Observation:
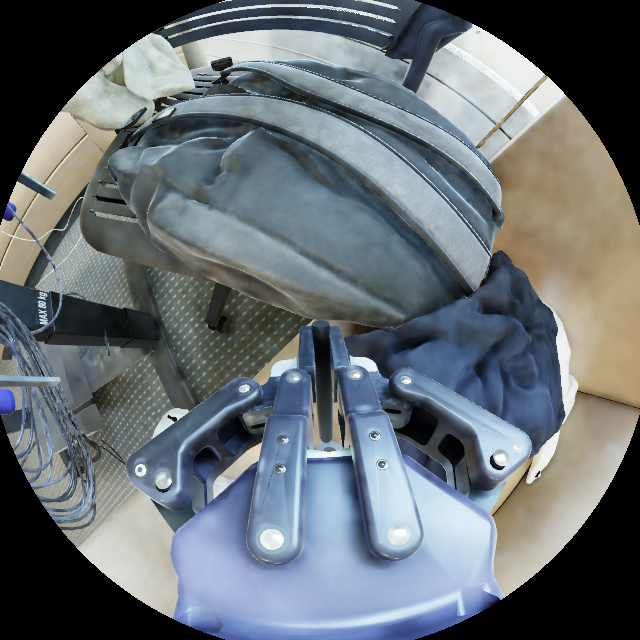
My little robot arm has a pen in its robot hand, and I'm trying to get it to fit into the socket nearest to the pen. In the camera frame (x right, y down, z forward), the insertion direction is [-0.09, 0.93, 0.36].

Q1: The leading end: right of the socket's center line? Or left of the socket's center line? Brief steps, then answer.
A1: Leading end at [326, 438], socket at [329, 452]
Gap along the axis ≈ 18.3 mm
Pushed straight in, it lands at [323, 452]
Its miss has a component of 6.0 px left
Scale that way ≈ 1.25 px/mm
Offset = 6.0 / 1.25 = 4.8 mm
Final answer: Left

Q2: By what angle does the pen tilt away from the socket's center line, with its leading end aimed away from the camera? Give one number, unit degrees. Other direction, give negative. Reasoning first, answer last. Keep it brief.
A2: If it were straight, the pen would be seen about 40° from end-on
It's seen about 37° from end-on
Its rear end leans 40 - 37 = 3° towards the camera, so its leading end points away from the camera
Final answer: 3

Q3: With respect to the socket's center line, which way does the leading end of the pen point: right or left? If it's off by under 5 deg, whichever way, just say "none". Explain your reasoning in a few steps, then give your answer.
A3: Leading end at [326, 438]
50 mm back along its center line: [323, 389]
If it were straight, that would be at [335, 388]
The difference has a component of 10.7 px left
At about 1.63 px/mm, that's 10.7 / 1.63 = 6.6 mm
Its rear end leans asin(6.6 / 50) = 8° that way, so its leading end points right
Final answer: Right
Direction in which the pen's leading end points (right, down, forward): [0.05, 0.92, 0.39]
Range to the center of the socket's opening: 19.4 cm
